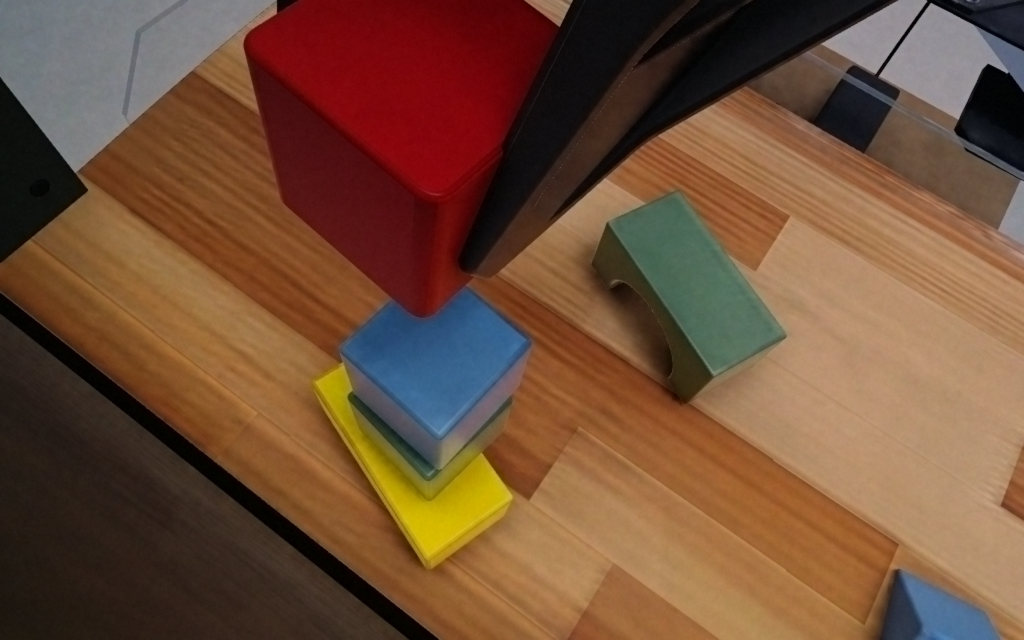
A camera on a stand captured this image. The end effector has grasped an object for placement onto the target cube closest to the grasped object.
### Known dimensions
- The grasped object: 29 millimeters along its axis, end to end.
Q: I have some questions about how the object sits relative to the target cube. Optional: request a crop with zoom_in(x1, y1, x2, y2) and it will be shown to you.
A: zoom_in(170, 0, 800, 630)
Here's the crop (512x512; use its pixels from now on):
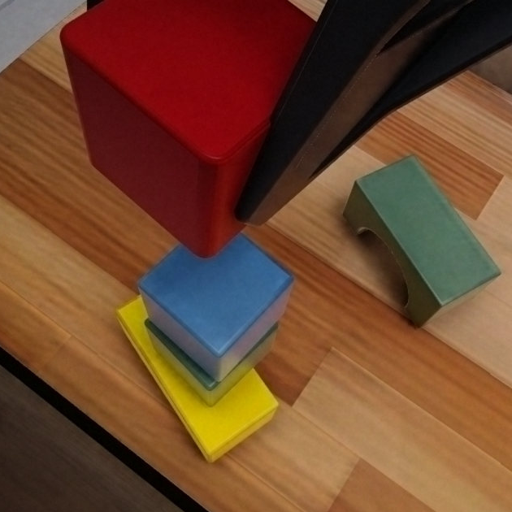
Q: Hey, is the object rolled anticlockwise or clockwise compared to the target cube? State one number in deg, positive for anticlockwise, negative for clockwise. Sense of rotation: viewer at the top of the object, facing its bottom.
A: 0
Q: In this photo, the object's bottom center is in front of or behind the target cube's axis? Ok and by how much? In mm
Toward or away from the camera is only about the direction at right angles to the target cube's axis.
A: 3.6 mm behind
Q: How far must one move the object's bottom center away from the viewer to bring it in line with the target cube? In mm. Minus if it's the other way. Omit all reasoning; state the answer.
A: -3.6
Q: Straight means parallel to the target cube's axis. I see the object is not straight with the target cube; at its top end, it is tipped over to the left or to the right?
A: It is tipped to the right.
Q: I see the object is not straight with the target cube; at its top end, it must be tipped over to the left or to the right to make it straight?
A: It must be tipped to the left.
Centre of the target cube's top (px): [216, 279]
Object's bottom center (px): [201, 161]
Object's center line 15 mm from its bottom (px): [205, 108]
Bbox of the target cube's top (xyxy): [134, 208, 296, 358]
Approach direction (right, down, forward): [-0.09, 0.41, 0.91]
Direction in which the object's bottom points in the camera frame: [-0.16, 0.41, 0.90]
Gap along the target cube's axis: 48.1 mm
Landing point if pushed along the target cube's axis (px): [206, 266]
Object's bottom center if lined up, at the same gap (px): [216, 178]
